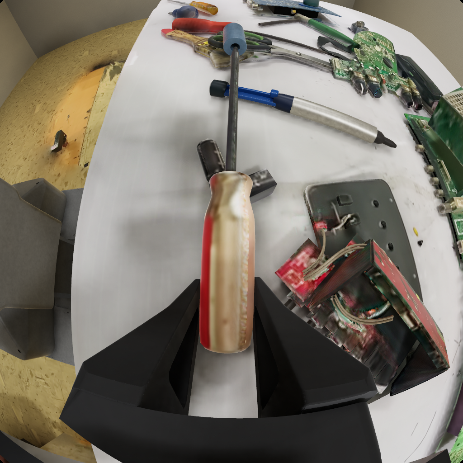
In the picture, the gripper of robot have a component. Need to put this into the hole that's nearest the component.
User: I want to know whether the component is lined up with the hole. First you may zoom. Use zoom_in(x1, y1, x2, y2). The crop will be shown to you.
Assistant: zoom_in(180, 10, 280, 110)
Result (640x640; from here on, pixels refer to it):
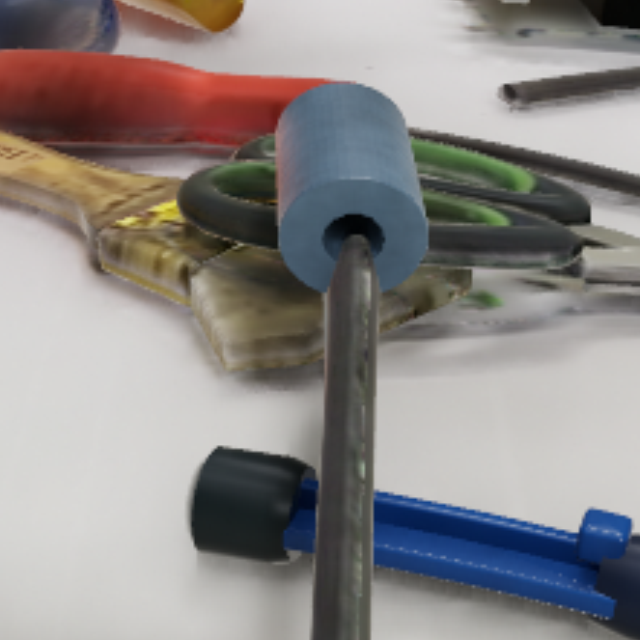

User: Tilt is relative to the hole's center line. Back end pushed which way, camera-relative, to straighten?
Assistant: Toward the camera.

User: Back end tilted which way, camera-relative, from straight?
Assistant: Away from the camera.

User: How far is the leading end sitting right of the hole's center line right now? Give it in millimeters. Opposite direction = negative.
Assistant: +0.3

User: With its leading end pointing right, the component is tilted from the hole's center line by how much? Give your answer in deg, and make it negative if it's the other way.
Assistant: +4
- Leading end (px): (356, 243)
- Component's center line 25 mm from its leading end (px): (351, 345)
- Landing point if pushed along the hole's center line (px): (355, 236)
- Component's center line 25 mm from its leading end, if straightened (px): (365, 329)
